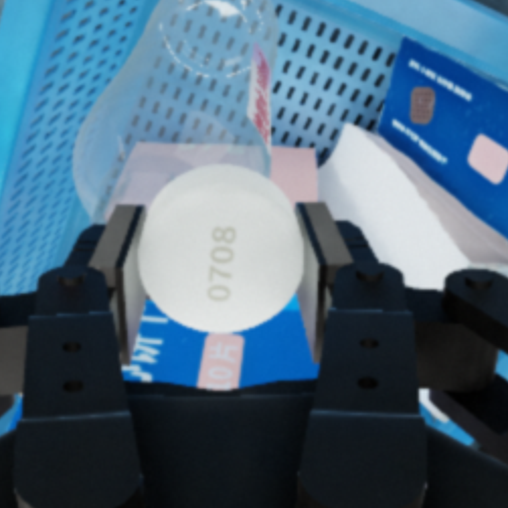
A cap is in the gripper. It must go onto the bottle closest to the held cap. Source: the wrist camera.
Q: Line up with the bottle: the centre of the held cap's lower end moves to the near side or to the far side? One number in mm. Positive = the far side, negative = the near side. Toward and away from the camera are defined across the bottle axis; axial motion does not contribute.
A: 13

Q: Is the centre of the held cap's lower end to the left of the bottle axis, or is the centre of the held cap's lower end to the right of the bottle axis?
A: Right

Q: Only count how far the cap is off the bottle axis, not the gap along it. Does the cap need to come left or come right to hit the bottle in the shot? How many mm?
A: Left, 17 mm

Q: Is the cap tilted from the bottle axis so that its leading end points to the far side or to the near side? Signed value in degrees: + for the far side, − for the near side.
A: 15

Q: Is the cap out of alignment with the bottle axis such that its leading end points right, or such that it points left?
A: Left

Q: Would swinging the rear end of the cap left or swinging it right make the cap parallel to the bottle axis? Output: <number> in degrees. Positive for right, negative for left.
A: -3

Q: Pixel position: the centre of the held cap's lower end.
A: [220, 234]

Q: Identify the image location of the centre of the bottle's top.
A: [146, 244]

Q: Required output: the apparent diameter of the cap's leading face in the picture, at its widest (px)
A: 152

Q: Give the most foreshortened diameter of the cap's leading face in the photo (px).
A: 137

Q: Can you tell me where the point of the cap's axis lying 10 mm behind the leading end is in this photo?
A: [221, 252]

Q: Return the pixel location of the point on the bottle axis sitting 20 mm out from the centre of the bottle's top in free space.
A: [128, 296]

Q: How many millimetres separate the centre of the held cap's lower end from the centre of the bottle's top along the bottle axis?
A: 5 mm

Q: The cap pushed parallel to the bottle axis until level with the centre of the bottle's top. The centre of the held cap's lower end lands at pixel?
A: [223, 222]

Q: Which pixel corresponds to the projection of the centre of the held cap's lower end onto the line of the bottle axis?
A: [142, 256]

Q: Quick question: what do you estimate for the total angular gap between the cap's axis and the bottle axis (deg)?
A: 15
